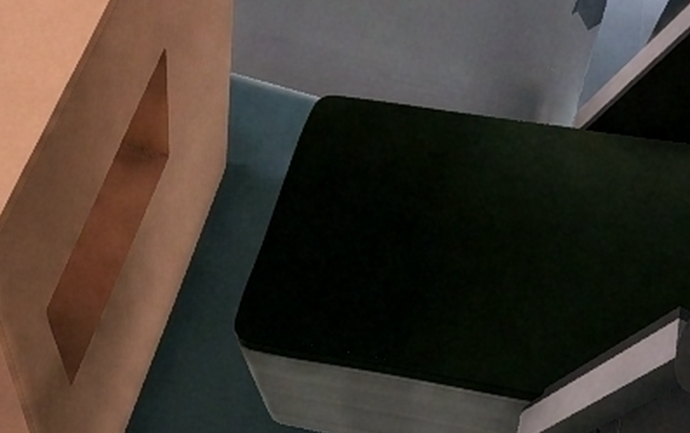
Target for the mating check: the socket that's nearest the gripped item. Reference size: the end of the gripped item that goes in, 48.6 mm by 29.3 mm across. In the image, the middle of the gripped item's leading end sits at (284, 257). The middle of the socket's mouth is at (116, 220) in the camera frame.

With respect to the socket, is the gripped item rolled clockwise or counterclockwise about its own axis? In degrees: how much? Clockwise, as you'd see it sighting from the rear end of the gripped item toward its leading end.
Clockwise, 3 degrees
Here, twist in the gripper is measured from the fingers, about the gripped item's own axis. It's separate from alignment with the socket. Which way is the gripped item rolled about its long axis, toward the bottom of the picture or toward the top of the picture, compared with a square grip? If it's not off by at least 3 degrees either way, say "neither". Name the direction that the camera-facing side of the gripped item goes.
neither
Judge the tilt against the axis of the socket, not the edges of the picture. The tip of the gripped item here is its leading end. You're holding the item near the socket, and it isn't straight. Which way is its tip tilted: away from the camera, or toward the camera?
away
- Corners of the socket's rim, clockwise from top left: (166, 43), (169, 155), (66, 398), (45, 307)
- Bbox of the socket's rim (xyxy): [45, 43, 169, 398]
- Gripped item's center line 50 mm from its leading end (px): (597, 310)
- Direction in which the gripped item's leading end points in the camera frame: [-0.96, -0.15, 0.22]
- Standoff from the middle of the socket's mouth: 27.3 mm
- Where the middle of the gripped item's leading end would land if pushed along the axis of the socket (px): (123, 212)
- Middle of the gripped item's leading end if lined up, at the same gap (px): (280, 266)
